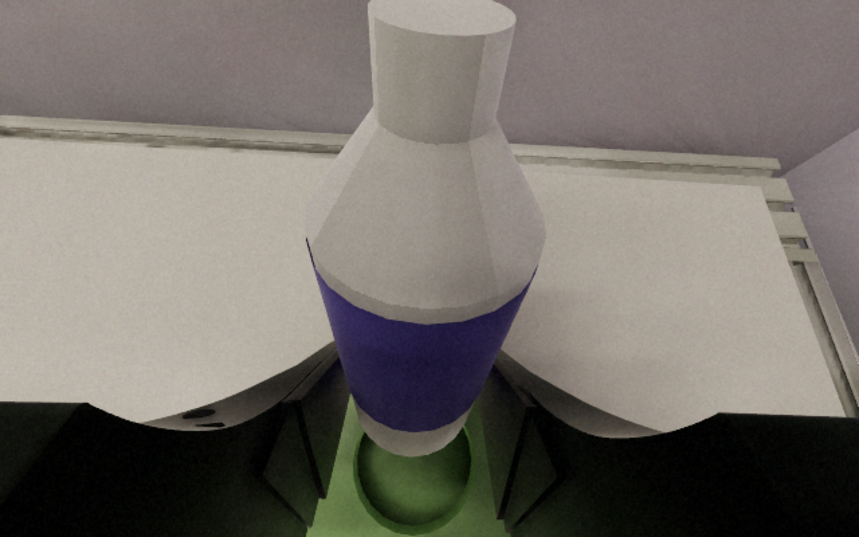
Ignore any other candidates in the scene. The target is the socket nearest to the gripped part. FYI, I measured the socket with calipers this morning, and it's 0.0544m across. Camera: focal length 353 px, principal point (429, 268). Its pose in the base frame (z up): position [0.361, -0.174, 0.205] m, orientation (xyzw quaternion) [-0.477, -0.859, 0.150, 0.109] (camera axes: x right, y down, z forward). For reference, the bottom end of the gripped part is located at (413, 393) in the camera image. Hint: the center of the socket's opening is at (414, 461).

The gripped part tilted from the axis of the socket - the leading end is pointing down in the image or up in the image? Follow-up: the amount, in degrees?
19 degrees down

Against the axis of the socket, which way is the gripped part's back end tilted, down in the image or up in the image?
up

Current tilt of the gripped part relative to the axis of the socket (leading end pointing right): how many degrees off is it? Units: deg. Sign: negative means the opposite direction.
-1

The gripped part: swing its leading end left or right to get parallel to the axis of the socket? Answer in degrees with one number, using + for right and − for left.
1

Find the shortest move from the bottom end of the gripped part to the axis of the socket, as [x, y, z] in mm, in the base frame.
[23.5, 15.7, 0.0]

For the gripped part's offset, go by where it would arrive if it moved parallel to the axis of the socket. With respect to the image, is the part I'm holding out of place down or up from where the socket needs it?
up

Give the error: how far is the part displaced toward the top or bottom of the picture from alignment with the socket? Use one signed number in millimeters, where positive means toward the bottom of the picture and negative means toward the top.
-28 mm

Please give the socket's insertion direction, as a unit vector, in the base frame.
[0.00, 0.00, -1.00]

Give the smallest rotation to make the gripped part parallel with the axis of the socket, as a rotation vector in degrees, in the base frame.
[-9, 17, 0]
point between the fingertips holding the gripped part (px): (416, 340)
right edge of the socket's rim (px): (475, 461)
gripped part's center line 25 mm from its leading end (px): (415, 369)
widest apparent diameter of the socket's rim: 139 px
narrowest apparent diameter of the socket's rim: 122 px
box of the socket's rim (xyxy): [352, 396, 475, 535]
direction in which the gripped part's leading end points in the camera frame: [-0.06, 0.64, 0.77]
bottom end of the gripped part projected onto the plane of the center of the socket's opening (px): (413, 394)
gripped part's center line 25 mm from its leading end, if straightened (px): (413, 391)
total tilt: 19 degrees
